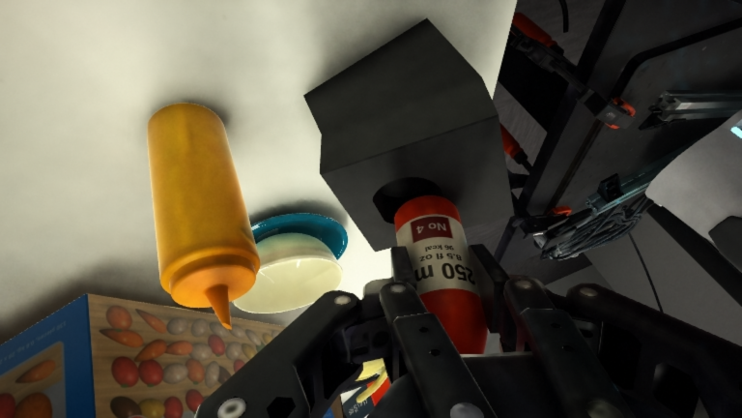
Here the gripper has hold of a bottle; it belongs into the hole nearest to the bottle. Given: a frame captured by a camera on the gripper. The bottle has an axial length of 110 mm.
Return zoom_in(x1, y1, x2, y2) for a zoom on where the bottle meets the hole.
zoom_in(310, 130, 580, 400)
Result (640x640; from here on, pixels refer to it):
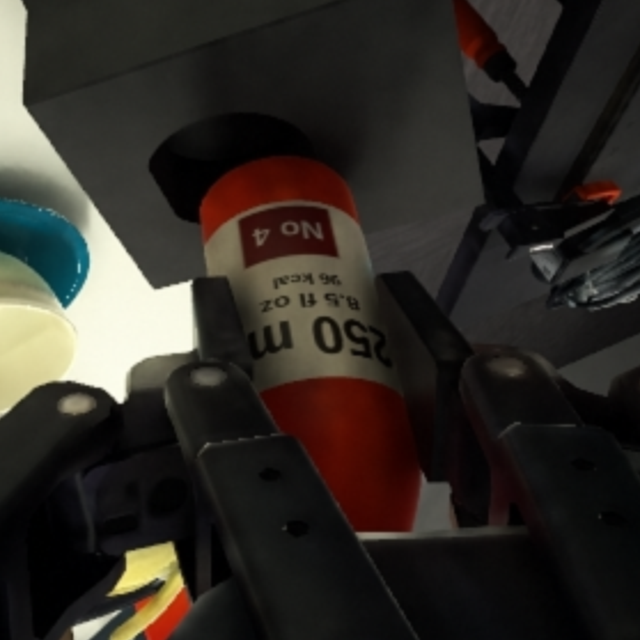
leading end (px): (272, 202)
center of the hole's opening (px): (230, 173)
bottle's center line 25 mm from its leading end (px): (291, 296)
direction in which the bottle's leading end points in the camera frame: [-0.05, -0.72, 0.69]
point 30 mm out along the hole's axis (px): (248, 292)
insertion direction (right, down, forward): [-0.05, -0.76, 0.65]
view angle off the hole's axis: 49 degrees
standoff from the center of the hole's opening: 3.1 mm
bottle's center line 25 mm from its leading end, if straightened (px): (290, 301)
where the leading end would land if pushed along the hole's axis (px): (270, 191)
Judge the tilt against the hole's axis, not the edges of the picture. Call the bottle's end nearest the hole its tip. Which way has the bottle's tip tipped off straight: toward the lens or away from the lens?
Away from the lens, by 3°.
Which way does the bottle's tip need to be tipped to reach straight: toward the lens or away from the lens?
Toward the lens, by 3°.
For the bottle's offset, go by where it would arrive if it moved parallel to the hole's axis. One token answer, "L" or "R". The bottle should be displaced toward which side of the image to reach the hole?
L
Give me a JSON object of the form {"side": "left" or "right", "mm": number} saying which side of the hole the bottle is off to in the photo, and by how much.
{"side": "right", "mm": 7.7}
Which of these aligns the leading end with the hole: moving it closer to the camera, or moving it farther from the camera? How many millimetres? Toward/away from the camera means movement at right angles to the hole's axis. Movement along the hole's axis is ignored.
8.3 mm closer
